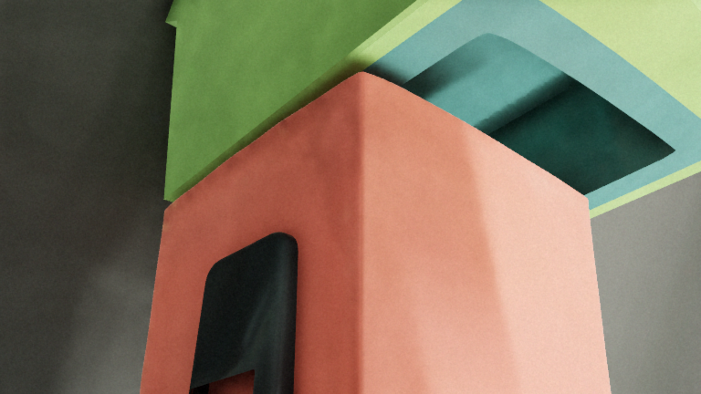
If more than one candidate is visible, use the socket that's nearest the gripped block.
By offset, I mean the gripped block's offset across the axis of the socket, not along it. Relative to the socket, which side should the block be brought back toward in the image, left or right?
Right
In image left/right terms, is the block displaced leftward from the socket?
Yes
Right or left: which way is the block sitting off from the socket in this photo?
left
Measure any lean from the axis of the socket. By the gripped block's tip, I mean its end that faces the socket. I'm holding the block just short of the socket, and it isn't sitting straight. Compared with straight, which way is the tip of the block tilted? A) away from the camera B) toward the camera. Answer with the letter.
A
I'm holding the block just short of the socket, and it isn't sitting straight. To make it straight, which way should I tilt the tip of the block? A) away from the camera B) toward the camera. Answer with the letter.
B
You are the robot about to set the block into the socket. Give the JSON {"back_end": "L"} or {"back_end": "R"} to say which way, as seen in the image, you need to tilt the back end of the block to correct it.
{"back_end": "R"}
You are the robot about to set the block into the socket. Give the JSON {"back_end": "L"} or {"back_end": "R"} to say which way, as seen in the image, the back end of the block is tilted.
{"back_end": "L"}
